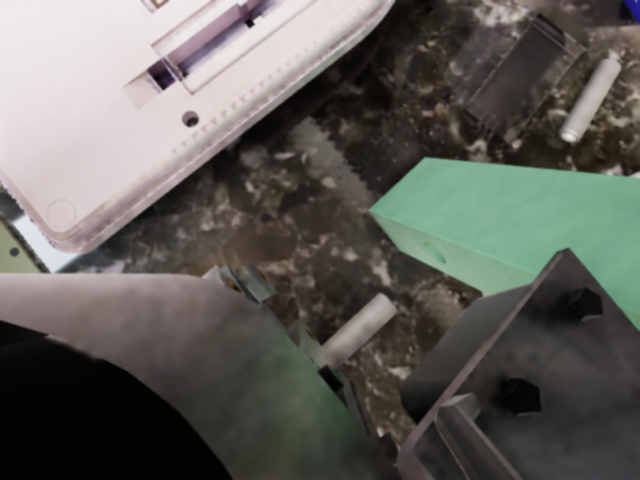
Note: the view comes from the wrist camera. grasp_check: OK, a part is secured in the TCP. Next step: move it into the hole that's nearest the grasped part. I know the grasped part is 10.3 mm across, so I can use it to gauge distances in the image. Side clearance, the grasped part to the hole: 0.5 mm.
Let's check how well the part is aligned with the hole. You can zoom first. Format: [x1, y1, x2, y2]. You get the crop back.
[320, 200, 520, 400]
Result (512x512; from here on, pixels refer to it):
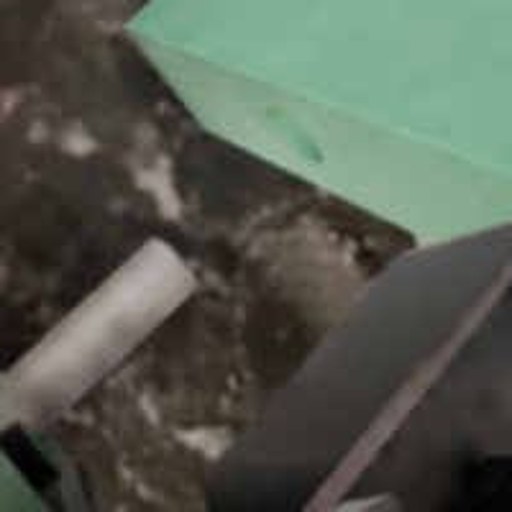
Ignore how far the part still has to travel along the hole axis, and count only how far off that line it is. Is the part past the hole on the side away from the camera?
Yes
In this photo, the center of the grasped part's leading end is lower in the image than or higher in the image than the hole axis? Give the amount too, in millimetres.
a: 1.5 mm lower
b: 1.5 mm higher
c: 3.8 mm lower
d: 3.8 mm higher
a
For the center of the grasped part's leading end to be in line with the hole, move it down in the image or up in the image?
Up
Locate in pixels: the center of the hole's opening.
(293, 134)
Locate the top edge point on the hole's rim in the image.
(266, 107)
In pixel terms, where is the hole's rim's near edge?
(300, 127)
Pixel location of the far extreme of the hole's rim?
(287, 141)
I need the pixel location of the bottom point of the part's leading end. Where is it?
(201, 284)
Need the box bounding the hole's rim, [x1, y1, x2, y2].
[265, 106, 322, 162]
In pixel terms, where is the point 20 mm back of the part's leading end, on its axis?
(83, 347)
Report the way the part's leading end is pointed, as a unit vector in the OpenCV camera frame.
[0.75, -0.66, 0.12]
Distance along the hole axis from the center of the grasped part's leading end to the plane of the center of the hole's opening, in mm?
24.1 mm
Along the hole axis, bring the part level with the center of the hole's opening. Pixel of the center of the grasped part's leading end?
(287, 154)
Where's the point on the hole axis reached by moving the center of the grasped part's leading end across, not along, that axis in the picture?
(177, 246)
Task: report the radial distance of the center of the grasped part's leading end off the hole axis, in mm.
11.8
